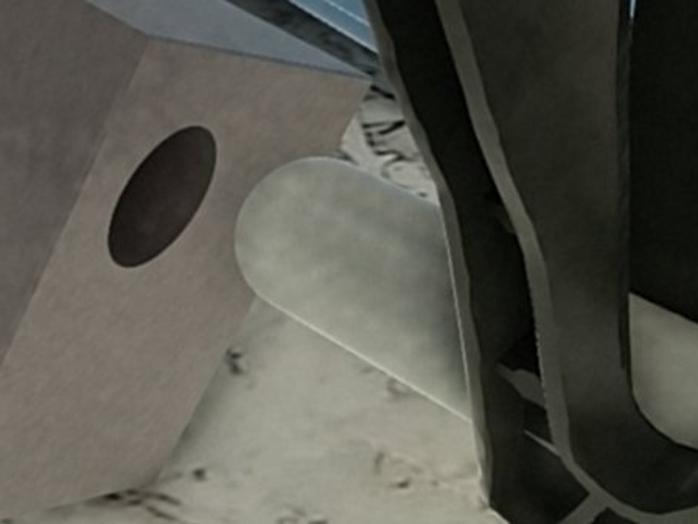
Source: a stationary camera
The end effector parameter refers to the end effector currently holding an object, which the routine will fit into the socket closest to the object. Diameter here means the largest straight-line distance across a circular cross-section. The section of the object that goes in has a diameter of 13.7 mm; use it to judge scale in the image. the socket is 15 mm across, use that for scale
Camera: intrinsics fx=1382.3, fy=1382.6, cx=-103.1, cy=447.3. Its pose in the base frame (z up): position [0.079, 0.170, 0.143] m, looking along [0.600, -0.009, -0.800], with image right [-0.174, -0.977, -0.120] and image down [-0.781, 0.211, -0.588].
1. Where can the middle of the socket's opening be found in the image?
(163, 198)
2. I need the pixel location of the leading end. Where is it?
(252, 204)
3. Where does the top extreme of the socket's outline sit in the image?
(207, 129)
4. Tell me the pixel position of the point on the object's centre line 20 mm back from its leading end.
(448, 307)
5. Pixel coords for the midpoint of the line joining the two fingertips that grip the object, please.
(613, 464)
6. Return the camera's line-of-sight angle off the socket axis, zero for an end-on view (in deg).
62
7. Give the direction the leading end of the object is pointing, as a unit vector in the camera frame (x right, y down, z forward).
[-0.67, -0.52, 0.54]
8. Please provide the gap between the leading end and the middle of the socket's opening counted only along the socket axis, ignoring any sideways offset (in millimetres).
9
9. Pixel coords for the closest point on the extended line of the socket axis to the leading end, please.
(236, 245)
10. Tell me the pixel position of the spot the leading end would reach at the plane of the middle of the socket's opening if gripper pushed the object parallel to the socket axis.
(177, 158)
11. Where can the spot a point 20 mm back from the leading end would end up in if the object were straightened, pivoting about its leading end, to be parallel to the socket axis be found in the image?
(442, 319)
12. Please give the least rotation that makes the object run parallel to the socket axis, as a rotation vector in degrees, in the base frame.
[1, -2, -2]
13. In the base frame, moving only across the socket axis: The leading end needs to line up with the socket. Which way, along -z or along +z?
-z
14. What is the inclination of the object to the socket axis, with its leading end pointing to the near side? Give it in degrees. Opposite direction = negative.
-1
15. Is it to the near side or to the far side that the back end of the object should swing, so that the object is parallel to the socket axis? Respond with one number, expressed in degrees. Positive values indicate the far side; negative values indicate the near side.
1
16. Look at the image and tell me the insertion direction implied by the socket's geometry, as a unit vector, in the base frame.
[0.86, 0.51, 0.00]
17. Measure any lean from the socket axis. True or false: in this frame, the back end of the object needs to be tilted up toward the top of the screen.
False
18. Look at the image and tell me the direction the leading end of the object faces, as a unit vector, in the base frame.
[0.84, 0.54, -0.05]
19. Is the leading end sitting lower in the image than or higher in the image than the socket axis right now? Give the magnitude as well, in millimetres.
4 mm higher
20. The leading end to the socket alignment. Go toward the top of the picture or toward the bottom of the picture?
Down
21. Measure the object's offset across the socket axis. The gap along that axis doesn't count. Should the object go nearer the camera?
No
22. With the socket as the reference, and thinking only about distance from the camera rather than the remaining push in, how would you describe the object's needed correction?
Further from the camera
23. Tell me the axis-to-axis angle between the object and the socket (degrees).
3
